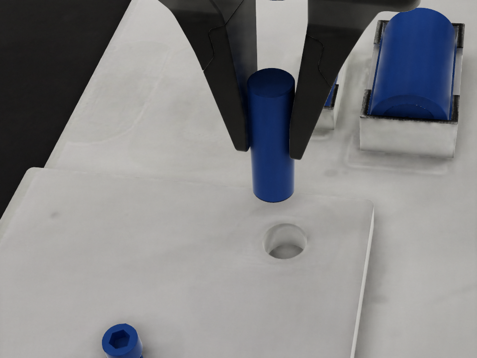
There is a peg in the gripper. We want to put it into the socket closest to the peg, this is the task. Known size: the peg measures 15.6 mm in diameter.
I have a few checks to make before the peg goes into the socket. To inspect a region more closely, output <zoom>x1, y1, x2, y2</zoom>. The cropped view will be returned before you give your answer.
<zoom>190, 10, 470, 290</zoom>
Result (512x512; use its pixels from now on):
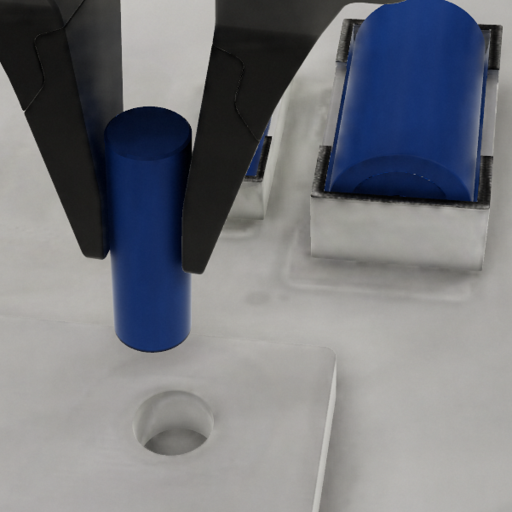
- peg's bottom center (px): (152, 326)
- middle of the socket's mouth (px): (172, 421)
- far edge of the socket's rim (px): (168, 390)
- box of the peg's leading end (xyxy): [114, 299, 191, 354]
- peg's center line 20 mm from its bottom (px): (150, 252)
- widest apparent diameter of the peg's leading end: 78 px
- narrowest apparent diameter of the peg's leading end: 55 px
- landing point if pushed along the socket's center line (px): (161, 391)
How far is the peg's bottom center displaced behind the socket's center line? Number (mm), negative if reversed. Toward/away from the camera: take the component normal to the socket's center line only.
+8.4
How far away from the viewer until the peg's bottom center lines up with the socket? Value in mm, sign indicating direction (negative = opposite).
-8.4
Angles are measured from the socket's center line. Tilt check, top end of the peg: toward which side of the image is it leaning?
Right
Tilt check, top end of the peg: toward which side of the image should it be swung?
Left
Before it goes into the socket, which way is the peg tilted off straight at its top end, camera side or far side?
Far side
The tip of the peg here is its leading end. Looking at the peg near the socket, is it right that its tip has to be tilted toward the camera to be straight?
No
